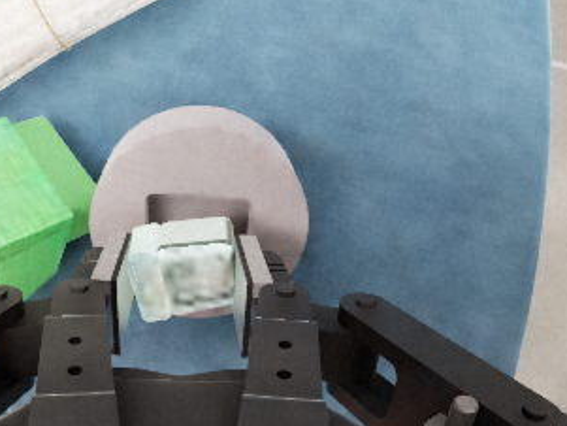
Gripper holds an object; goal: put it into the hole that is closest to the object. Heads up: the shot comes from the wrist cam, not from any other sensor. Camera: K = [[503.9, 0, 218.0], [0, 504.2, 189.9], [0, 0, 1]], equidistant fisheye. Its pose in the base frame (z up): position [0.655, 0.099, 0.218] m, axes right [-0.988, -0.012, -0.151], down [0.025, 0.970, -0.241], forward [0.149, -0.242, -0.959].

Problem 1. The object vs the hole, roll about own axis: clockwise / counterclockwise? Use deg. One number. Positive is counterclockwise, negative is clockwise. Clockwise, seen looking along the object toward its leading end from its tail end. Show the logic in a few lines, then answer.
Across its leading end, its midline runs from (139, 259) to (234, 243)
Matched to the hole, that would run from (137, 250) to (234, 251)
So it's rolled about 11° counterclockwise
So: 11

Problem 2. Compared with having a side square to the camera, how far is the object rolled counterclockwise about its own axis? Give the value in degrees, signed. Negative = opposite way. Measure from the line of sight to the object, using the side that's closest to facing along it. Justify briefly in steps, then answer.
Across its leading end, its midline runs from (139, 259) to (234, 243)
Square to the camera, that would run from (137, 250) to (234, 251)
So it's rolled about 11° counterclockwise
So: 11

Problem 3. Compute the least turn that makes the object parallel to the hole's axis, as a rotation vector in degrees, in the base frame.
[-4, 0, -1]

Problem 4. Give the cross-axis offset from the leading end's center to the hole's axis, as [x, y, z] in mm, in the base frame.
[-4.3, -0.1, -0.8]

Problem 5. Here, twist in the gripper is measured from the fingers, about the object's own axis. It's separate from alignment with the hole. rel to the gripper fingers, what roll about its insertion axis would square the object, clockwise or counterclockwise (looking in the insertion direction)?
clockwise

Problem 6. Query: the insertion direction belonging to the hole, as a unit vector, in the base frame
[0.17, -0.63, -0.76]

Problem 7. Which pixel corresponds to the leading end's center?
(186, 251)

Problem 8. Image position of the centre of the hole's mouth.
(199, 232)

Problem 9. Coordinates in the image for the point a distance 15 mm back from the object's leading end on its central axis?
(186, 274)

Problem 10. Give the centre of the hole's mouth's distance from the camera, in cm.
17.8 cm

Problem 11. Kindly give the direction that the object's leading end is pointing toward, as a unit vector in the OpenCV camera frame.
[-0.05, -0.36, 0.93]

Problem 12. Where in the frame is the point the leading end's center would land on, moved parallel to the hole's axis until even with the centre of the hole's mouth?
(186, 232)

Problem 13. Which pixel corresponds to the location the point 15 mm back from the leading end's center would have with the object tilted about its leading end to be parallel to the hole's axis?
(185, 277)

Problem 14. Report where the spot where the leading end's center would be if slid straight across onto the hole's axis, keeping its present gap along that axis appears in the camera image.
(199, 251)
